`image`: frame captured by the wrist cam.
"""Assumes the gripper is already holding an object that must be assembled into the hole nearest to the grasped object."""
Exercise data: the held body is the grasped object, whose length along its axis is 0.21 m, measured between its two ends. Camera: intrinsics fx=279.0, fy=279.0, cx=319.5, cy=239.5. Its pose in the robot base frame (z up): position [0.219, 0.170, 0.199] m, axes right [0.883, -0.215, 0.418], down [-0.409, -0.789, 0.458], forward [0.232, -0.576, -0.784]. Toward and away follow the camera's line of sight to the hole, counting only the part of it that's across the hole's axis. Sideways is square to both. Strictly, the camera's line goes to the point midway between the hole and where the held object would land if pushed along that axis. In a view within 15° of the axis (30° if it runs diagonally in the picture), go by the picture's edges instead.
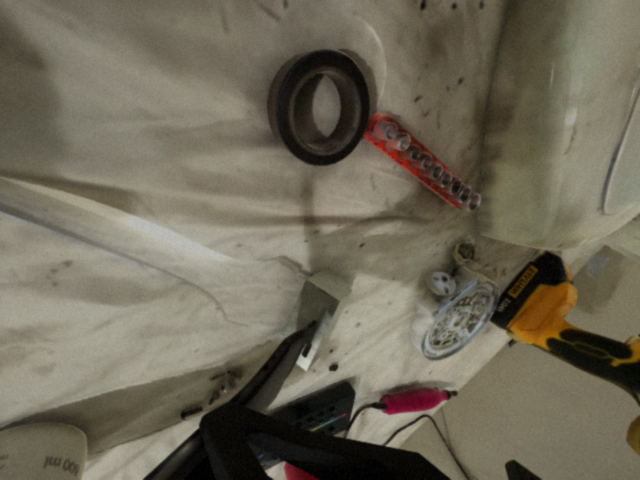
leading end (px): (303, 345)
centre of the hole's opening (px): (314, 333)
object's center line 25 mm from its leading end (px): (286, 361)
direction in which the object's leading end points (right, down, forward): [0.33, -0.02, 0.94]
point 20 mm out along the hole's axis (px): (299, 346)
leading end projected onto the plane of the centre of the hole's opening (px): (311, 338)
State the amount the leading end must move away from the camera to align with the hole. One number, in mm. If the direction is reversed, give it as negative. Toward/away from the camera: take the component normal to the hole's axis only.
-4.8
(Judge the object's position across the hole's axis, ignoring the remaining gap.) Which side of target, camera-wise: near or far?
Far.
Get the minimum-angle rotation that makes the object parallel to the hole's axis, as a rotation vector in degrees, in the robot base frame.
[3, -6, 9]
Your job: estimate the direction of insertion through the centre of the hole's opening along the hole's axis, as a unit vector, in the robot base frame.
[0.67, -0.48, -0.57]
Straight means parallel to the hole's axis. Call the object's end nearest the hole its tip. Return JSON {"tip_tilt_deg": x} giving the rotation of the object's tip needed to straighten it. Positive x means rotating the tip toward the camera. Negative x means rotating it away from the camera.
{"tip_tilt_deg": 11}
